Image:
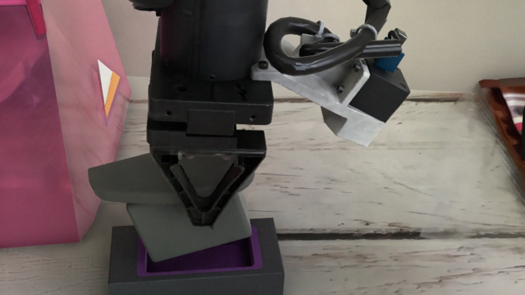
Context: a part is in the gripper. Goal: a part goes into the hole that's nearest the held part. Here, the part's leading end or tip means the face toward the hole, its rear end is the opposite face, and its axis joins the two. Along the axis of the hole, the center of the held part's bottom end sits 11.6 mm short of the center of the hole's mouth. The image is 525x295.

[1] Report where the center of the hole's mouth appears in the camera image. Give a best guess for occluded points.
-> x=199, y=249
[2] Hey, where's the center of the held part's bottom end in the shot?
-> x=201, y=233
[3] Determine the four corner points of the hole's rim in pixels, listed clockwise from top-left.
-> x=145, y=233, x=248, y=227, x=255, y=266, x=144, y=273
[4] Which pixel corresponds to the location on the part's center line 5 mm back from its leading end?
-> x=199, y=228
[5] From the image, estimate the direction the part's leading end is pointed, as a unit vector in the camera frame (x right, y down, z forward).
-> [0.24, 0.77, 0.59]
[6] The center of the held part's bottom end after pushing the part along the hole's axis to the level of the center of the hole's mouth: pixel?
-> x=201, y=246
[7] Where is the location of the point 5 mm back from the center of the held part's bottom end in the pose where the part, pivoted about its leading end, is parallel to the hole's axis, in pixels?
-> x=201, y=228
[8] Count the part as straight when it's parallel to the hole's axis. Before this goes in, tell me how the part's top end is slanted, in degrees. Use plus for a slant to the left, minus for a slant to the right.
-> +16°
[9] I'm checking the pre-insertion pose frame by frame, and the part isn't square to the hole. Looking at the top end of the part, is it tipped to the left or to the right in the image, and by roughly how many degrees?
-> To the left, about 16°
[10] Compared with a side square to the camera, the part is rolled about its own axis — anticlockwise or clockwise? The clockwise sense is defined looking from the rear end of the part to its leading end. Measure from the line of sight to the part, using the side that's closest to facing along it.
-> Clockwise
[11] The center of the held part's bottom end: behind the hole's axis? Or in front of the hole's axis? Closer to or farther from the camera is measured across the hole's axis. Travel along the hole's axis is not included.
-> Behind
